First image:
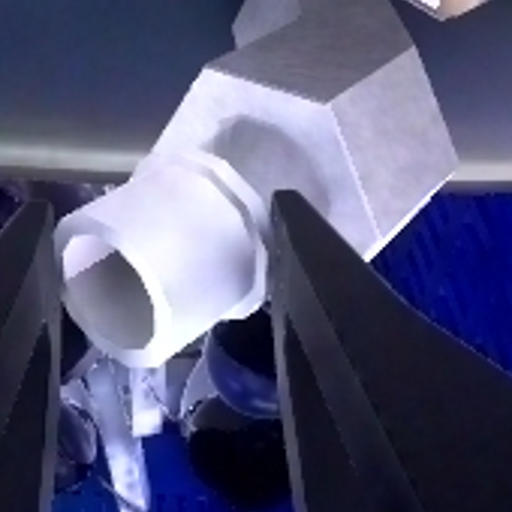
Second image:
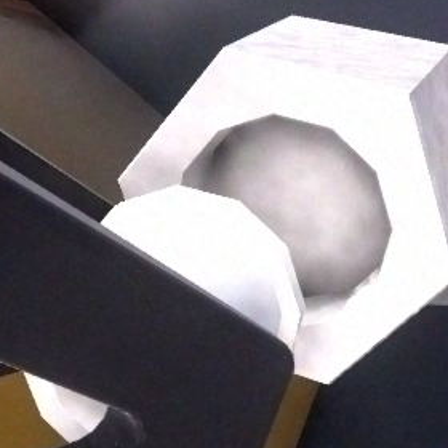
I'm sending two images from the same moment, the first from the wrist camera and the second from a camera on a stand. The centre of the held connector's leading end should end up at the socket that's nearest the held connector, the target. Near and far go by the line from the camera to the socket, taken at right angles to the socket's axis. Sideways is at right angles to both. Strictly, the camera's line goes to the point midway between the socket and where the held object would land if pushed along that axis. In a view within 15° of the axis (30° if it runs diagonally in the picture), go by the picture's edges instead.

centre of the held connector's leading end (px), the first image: x=205, y=230
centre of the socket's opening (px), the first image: x=255, y=195
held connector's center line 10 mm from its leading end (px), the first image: x=150, y=266
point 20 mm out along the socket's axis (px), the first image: x=166, y=255
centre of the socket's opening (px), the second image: x=277, y=227
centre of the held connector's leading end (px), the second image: x=186, y=302
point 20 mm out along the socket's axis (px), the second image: x=217, y=290
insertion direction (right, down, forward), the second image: [0.42, -0.43, 0.80]
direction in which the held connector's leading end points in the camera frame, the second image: [0.36, -0.40, 0.84]
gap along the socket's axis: 17.0 mm
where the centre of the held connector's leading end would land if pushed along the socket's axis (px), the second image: x=240, y=248
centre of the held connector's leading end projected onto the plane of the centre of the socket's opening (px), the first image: x=279, y=180

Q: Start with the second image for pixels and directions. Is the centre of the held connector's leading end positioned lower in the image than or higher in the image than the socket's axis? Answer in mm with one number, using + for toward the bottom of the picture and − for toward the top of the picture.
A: 3.2

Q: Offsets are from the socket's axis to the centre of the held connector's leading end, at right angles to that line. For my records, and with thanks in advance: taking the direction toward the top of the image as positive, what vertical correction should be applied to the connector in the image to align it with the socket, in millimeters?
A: +3.2 mm

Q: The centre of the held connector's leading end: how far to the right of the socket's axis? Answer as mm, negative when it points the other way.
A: -4.2

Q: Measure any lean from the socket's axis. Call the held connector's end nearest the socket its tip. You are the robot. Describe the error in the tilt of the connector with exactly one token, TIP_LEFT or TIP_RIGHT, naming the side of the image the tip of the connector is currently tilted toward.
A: TIP_LEFT
